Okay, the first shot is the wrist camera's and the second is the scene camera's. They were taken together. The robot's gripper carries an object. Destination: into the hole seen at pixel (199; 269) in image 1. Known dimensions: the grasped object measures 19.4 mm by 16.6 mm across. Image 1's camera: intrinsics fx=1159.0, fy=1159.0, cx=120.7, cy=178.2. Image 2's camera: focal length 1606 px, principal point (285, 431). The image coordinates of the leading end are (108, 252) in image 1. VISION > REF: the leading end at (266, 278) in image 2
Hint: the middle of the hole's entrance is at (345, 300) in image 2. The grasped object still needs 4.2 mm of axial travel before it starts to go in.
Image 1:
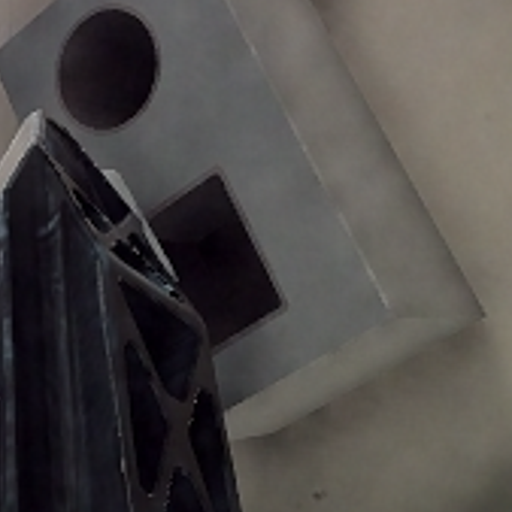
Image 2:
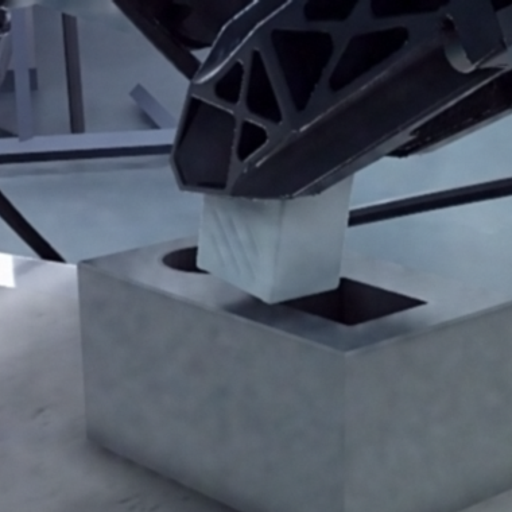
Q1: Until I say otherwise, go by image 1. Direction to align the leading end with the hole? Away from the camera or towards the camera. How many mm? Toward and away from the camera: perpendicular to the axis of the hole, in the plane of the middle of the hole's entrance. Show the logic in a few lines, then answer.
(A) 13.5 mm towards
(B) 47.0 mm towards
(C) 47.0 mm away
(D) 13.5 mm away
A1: Image 1: leading end at (108, 252), hole at (199, 269)
Image 2: leading end at (266, 278), hole at (345, 300)
Let g be the gap along the axis, d the offset away from image 1's camera, and s the offset downward in image 1
s ≈ -1.8 mm
In image 1 it looks 13.7 mm out along the axis: 0.53 g + 0.85 d + 0.01 s = 13.7
In image 2 it looks 3.7 mm out along the axis: 0.96 g - 0.06 d - 0.29 s = 3.7
Solving: g = 4.2 mm, d = 13.5 mm
=> A

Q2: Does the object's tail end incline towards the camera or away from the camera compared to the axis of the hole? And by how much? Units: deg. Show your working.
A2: If it were straight, the object would be seen about 37° from end-on
It's seen about 30° from end-on
Its tail end leans 37 - 30 = 7° towards the camera, so its leading end points away from the camera
=> 7 degrees towards

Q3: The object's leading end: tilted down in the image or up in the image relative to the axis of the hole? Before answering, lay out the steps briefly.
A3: Leading end at (108, 252)
10 mm back along its center line: (73, 256)
If it were straight, that would be at (67, 249)
The difference has a component of 6.6 px down in the image
At about 6.98 px/mm, that's 6.6 / 6.98 = 0.9 mm
Its tail end leans asin(0.9 / 10) = 5° that way, so its leading end points up in the image
=> up

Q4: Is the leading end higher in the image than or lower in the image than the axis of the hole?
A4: higher
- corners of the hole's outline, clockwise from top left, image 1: (123, 237), (217, 171), (283, 305), (180, 367)
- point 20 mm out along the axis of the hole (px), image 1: (119, 265)
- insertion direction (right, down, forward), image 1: [0.59, 0.09, 0.81]
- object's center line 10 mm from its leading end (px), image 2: (273, 223)
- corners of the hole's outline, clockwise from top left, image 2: (262, 297), (341, 276), (430, 302), (350, 326)
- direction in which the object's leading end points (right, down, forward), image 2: [-0.12, 0.89, 0.44]
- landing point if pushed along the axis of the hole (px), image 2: (267, 301)
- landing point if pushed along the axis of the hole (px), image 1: (125, 253)
